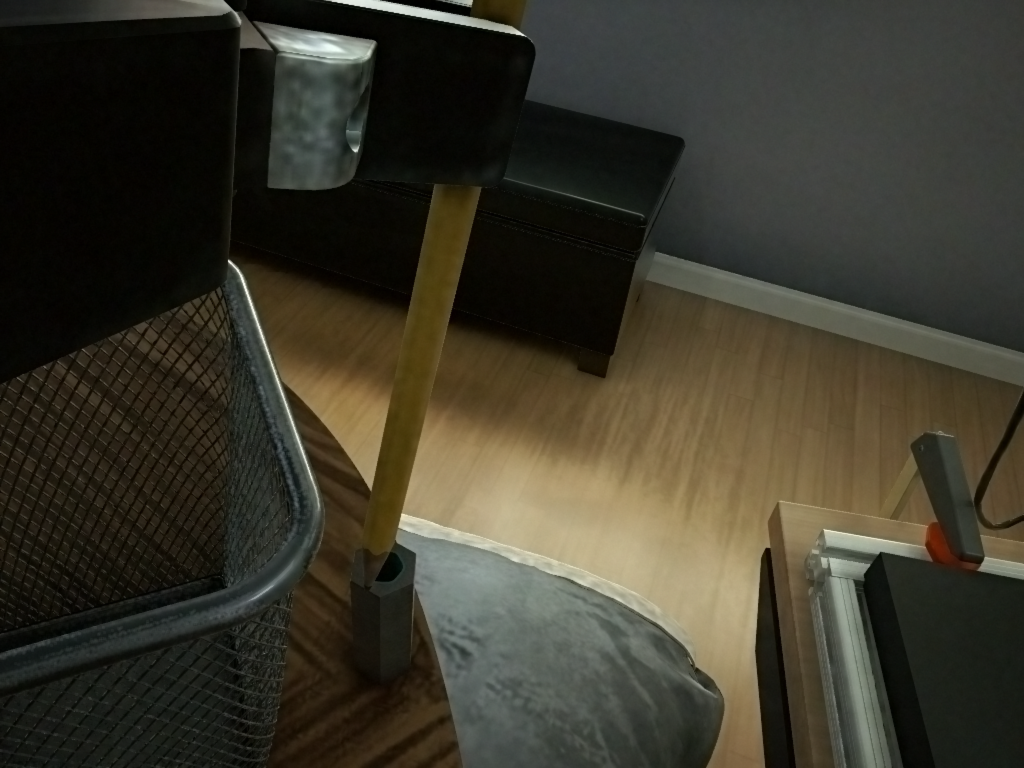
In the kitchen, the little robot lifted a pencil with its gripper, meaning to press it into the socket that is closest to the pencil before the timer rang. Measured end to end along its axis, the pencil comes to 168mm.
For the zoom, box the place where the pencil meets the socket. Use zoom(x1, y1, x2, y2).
zoom(270, 510, 450, 690)
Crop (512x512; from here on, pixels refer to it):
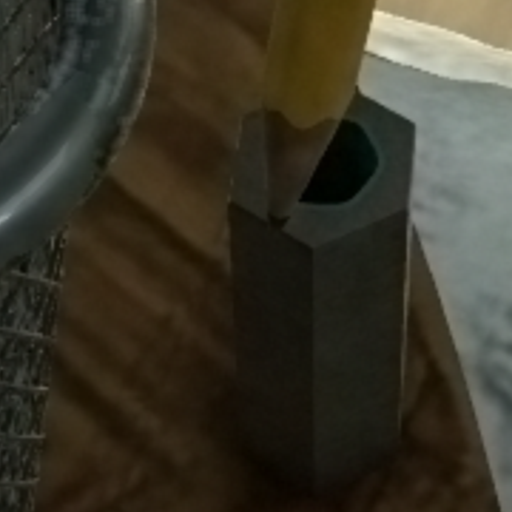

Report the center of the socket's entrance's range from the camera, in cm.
19.6 cm

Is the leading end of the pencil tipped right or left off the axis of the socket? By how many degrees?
Left, 9 degrees

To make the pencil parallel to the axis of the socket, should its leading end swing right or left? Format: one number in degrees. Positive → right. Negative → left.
+9

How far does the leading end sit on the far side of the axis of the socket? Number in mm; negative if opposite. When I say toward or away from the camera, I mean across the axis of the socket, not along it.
-7

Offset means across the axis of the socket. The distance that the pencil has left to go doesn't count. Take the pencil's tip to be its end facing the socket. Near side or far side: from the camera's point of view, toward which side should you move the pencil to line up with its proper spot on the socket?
Far side

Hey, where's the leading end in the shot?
(275, 229)

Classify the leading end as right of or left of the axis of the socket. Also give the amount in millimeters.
Left, 4 mm

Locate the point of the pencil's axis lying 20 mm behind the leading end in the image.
(311, 70)

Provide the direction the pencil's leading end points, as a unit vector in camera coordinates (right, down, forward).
[-0.25, 0.79, 0.56]

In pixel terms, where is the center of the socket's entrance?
(323, 160)

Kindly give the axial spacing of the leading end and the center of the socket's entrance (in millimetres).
1 mm

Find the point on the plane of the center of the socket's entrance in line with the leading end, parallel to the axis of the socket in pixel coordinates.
(275, 237)
